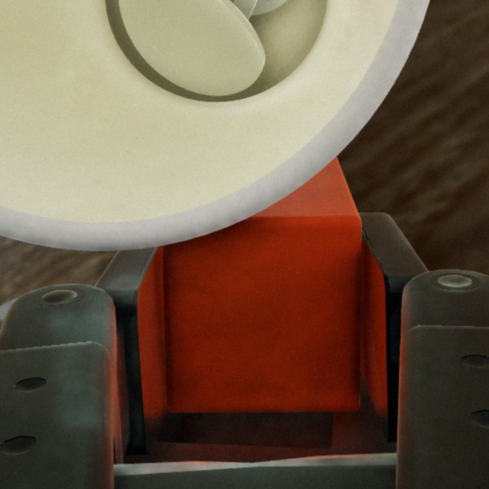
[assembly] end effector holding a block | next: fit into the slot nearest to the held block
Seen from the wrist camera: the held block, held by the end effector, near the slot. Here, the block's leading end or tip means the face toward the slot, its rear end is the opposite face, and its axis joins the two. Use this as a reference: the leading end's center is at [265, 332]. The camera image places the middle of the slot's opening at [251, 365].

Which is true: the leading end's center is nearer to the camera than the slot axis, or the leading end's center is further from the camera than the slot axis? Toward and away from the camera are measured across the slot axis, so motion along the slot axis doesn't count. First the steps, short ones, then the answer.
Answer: Leading end at [265, 332], slot at [251, 365]
Gap along the axis ≈ 5.4 mm
Pushed straight in, it lands at [265, 361]
Its miss has a component of 4.4 px further from the camera
Scale that way ≈ 2.06 px/mm
Offset = 4.4 / 2.06 = 2.1 mm
=> further
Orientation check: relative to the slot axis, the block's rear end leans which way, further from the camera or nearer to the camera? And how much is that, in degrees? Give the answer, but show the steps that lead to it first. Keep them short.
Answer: If it were straight, the block would be seen about 71° from end-on
It's seen about 67° from end-on
Its rear end leans 71 - 67 = 4° nearer to the camera, so its leading end points further from the camera
=> 4° nearer
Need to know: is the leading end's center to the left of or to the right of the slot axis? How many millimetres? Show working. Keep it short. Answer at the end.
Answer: Leading end at [265, 332], slot at [251, 365]
Gap along the axis ≈ 5.4 mm
Pushed straight in, it lands at [265, 361]
Its miss has a component of 14.4 px to the right
Scale that way ≈ 5.54 px/mm
Offset = 14.4 / 5.54 = 2.6 mm
=> 2.6 mm right
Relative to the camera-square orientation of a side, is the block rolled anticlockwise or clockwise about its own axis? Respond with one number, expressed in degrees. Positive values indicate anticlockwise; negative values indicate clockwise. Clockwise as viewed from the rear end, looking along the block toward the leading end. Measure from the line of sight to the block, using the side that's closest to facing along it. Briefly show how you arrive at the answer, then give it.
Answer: Across its leading end, its midline runs from [187, 332] to [343, 331]
Square to the camera, that would run from [186, 333] to [343, 330]
So it's rolled about 1° clockwise
=> -1
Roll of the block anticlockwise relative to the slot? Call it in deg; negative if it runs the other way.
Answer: +5
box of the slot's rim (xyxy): [122, 311, 337, 449]
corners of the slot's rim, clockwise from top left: [199, 311], [337, 315], [331, 449], [122, 440]
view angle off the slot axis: 69°
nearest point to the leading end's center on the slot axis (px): [250, 336]
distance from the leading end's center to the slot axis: 3.4 mm
